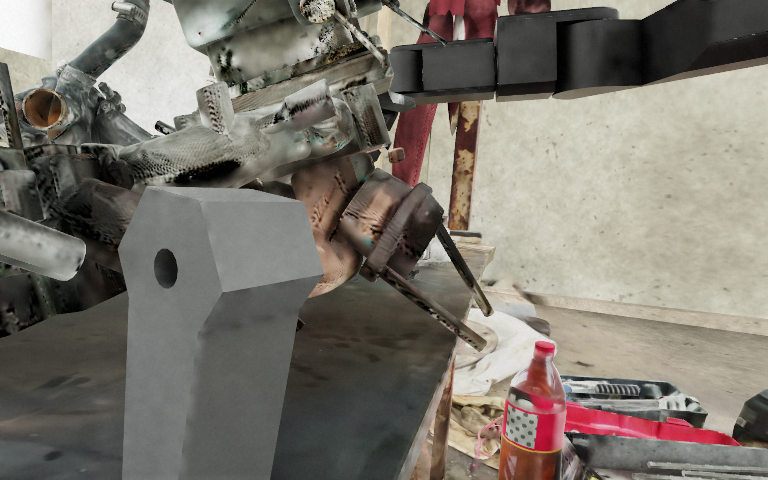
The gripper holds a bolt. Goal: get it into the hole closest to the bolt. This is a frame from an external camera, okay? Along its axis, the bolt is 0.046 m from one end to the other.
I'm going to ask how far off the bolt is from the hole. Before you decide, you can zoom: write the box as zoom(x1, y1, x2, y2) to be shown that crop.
zoom(0, 140, 240, 380)
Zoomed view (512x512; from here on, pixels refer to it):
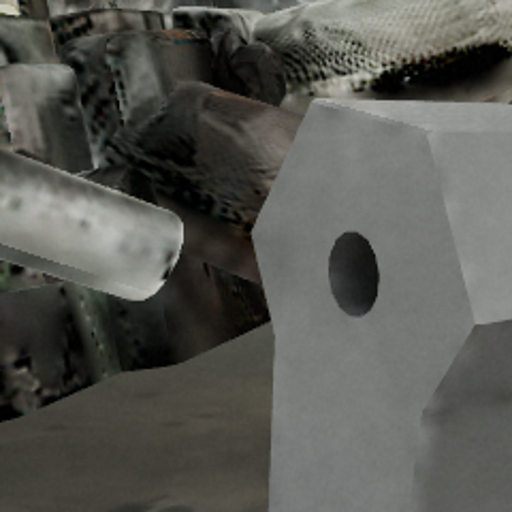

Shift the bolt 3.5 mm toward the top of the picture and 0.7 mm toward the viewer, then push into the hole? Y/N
No. That move goes the wrong way. Swing the bolt's tail end 25 deg toward the bottom of the picture, pivoting on its leading end. Move the bolt 3.5 mm toward the bottom of the picture and 0.7 mm toward the viewer. Then slide it straight in.
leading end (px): (159, 258)
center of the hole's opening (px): (353, 274)
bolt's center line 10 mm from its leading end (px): (41, 217)
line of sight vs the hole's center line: 56 deg
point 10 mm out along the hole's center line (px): (260, 285)
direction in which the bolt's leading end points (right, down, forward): [0.52, 0.37, 0.77]
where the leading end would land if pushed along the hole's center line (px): (345, 241)
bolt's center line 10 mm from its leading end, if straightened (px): (32, 270)
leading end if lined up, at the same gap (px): (167, 296)
